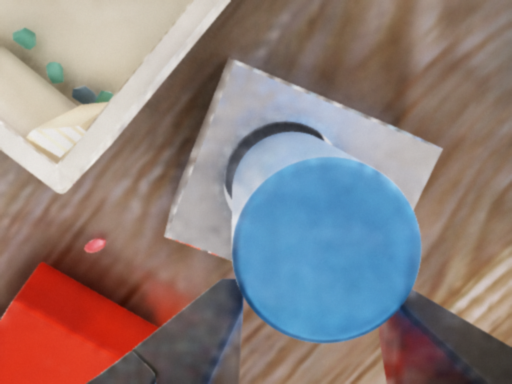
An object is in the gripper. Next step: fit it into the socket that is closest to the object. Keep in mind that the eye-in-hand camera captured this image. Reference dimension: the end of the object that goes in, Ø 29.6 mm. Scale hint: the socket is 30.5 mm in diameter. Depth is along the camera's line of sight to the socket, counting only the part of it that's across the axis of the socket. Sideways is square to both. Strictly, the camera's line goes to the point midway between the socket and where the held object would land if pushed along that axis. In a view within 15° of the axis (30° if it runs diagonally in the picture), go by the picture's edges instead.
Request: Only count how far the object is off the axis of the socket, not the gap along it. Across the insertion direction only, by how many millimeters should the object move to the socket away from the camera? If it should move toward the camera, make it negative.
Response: -2.4 mm
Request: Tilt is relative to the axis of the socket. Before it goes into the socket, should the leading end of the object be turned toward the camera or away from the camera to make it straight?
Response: toward
